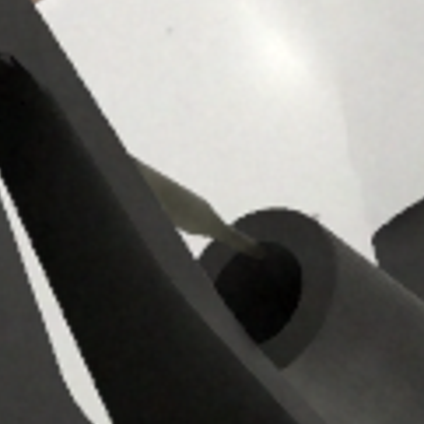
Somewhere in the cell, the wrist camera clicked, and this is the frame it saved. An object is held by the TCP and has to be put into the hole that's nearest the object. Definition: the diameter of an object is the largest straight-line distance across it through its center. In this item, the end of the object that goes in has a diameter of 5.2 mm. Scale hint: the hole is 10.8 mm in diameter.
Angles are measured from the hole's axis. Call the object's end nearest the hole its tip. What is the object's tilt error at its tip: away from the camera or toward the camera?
The tip is off by 4.9° away from the camera.
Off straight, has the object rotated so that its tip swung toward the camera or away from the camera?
Away from the camera
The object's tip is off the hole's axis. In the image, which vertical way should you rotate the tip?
Down
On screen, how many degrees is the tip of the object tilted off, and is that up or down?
3.4°, up
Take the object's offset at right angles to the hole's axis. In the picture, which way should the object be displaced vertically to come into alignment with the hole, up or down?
Down
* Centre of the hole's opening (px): (255, 293)
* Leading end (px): (264, 256)
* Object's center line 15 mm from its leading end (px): (175, 204)
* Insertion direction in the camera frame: [0.61, 0.50, 0.62]
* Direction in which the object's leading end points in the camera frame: [0.59, 0.42, 0.69]
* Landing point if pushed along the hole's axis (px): (274, 263)
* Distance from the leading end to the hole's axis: 3.4 mm
